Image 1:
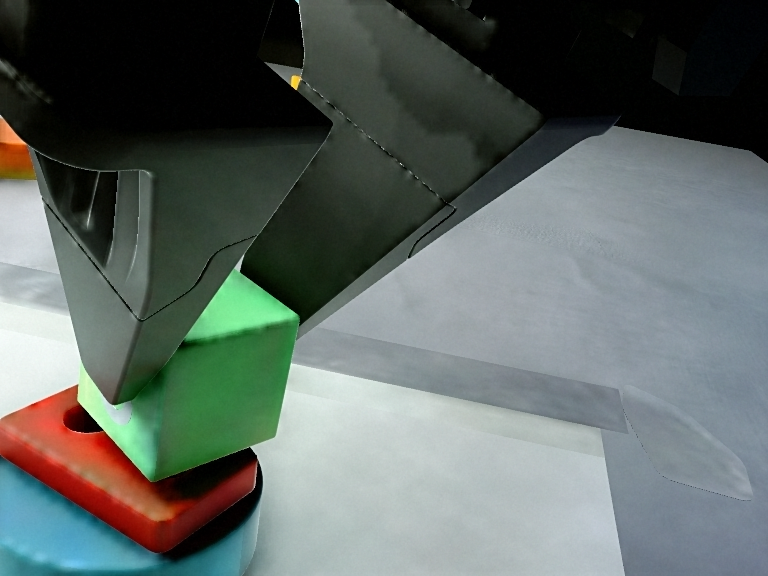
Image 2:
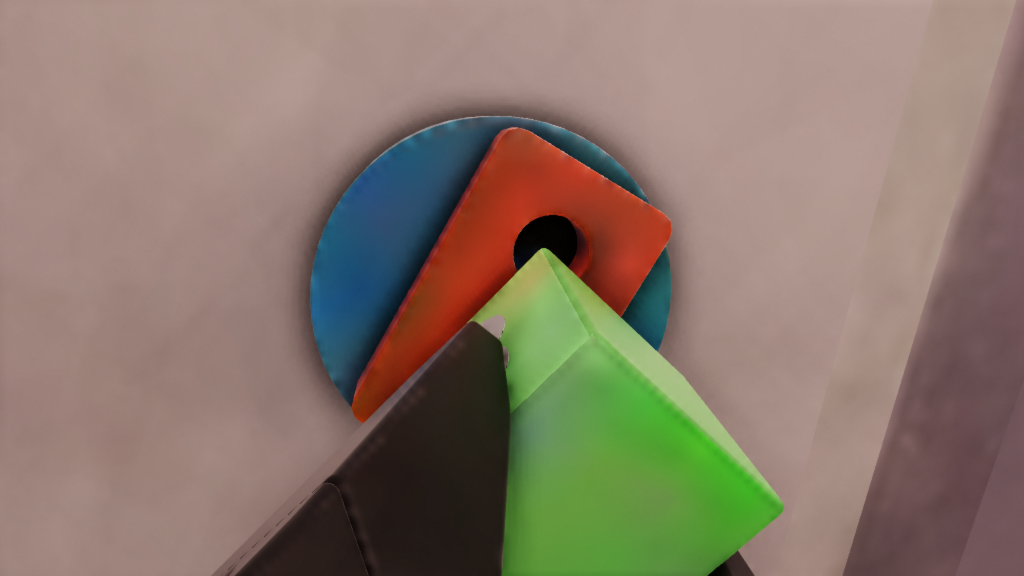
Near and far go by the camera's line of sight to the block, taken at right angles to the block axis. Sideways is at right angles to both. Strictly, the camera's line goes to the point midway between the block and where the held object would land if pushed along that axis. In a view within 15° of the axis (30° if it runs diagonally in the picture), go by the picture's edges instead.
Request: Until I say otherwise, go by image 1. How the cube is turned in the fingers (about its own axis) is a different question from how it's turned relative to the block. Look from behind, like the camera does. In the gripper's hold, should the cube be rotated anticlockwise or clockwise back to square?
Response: It should be rotated anticlockwise by 2 degrees.

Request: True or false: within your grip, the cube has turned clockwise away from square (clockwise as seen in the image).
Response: True

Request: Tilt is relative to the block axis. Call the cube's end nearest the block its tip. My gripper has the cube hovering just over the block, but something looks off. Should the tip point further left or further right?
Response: Further right.

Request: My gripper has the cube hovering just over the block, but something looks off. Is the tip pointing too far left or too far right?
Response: Too far left.

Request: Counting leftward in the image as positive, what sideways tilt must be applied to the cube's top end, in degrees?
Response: 3°

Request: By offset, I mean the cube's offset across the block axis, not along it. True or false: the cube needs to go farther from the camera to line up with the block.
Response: False

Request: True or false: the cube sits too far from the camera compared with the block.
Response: True

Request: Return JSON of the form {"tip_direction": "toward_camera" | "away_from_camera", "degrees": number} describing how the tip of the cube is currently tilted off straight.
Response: {"tip_direction": "away_from_camera", "degrees": 4}

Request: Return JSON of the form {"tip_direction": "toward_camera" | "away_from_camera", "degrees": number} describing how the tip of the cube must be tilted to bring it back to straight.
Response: {"tip_direction": "toward_camera", "degrees": 4}

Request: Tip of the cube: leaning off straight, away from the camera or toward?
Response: Away

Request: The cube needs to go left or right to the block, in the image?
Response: Left

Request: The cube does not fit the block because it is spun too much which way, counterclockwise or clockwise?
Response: clockwise
